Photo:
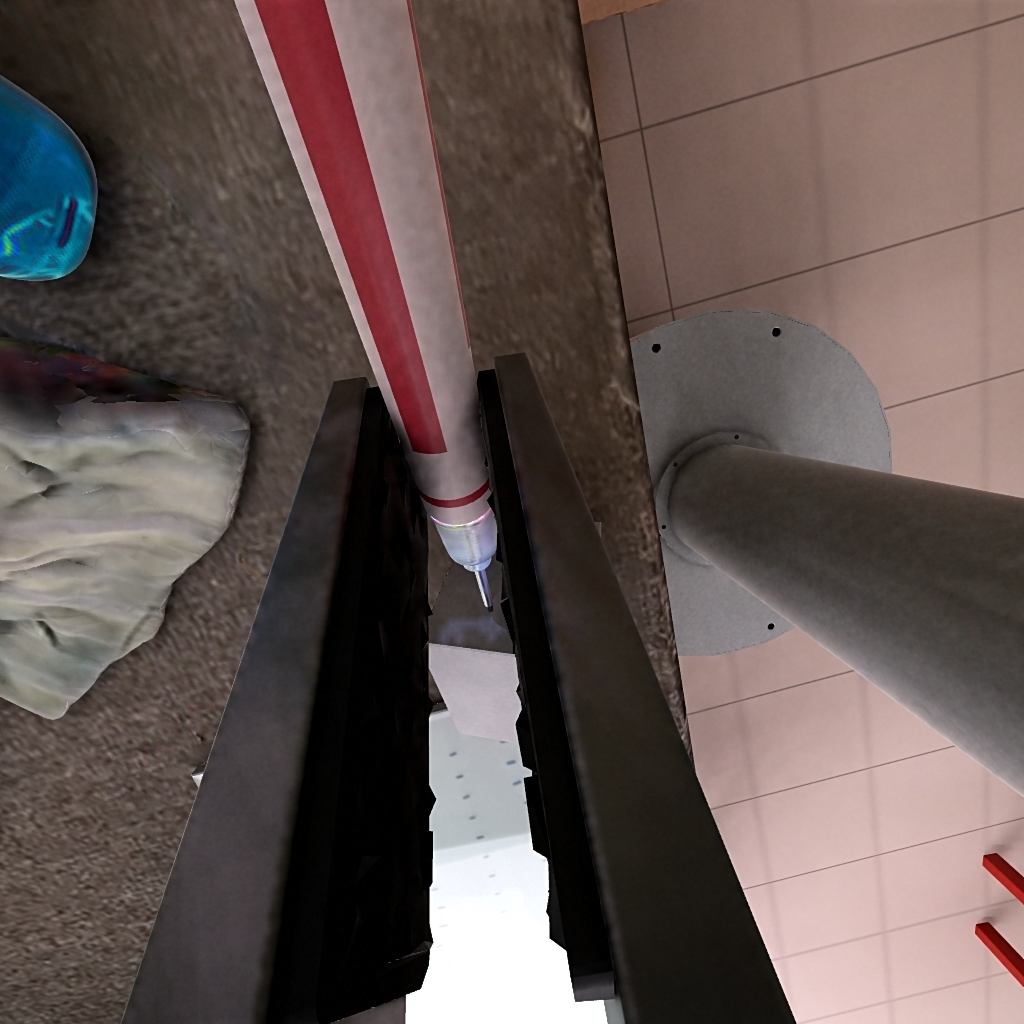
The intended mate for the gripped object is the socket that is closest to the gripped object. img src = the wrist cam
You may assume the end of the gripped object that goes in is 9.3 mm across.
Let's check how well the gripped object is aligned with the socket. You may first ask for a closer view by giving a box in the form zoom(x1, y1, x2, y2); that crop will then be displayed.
zoom(370, 430, 650, 710)
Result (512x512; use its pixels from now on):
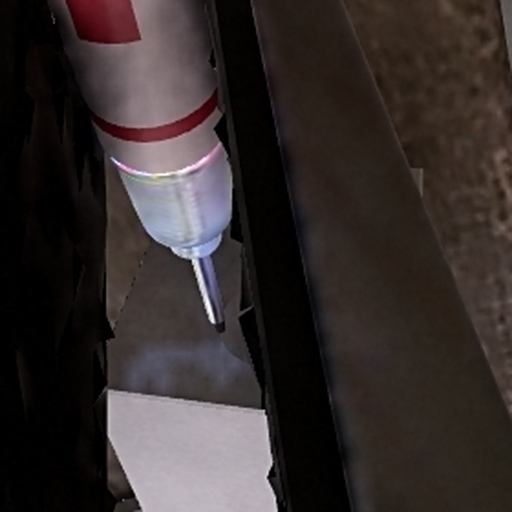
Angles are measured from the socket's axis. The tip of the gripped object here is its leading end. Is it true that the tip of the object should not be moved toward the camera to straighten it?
No
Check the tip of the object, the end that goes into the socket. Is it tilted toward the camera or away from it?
Away from it
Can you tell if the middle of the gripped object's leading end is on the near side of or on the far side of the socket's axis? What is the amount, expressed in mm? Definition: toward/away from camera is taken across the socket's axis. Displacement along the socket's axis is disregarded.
Near side, 4 mm
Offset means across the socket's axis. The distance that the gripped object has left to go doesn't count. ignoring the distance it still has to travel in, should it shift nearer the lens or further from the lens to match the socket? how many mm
further from the lens, 4 mm
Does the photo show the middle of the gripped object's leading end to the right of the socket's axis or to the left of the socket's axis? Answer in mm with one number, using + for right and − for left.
-6
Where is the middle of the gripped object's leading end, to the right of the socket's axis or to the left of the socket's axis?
Left
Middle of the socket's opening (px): (269, 322)
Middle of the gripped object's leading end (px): (220, 329)
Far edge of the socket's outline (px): (260, 284)
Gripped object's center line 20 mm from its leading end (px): (194, 234)
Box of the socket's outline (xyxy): [219, 282, 320, 366]
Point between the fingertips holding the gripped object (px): (144, 29)
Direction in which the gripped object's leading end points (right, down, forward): [0.09, 0.63, 0.77]
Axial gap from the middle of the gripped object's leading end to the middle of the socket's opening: 5 mm
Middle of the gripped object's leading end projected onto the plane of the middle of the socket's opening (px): (227, 357)
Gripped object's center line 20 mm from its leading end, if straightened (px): (189, 207)
